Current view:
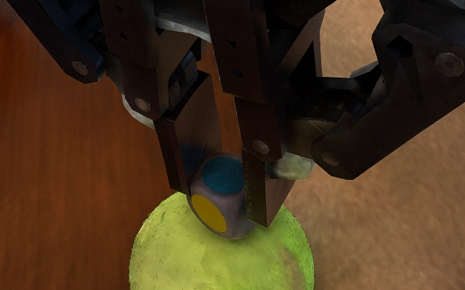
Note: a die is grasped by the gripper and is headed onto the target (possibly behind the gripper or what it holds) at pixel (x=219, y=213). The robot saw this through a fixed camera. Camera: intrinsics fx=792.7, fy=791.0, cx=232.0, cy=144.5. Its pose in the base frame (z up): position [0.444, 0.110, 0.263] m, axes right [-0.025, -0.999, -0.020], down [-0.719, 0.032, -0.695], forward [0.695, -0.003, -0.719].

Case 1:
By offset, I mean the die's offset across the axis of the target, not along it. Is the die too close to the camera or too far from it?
Too close
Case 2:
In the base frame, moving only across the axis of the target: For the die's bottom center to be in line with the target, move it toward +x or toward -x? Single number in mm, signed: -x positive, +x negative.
-1
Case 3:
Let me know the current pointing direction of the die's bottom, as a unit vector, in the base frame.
[0.02, -0.01, -1.00]
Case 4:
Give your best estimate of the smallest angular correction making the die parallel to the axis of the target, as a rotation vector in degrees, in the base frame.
[0, 1, 0]
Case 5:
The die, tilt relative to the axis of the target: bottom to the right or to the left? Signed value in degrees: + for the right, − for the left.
0
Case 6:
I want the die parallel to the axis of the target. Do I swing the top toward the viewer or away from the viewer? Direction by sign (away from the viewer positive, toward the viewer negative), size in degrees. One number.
1
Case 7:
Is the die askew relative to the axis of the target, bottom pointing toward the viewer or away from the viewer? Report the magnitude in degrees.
Away, 1°
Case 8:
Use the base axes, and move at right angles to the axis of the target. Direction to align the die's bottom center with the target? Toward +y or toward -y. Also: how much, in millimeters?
+y, 3 mm
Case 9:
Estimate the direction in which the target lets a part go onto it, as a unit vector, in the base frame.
[0.00, 0.00, -1.00]
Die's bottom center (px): (230, 214)
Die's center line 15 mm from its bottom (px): (229, 183)
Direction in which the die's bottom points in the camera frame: [0.03, 0.68, 0.73]
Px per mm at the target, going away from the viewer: 2.4
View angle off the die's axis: 38°
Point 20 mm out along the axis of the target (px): (217, 172)
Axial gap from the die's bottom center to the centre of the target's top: 1 mm
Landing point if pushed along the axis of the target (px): (230, 216)
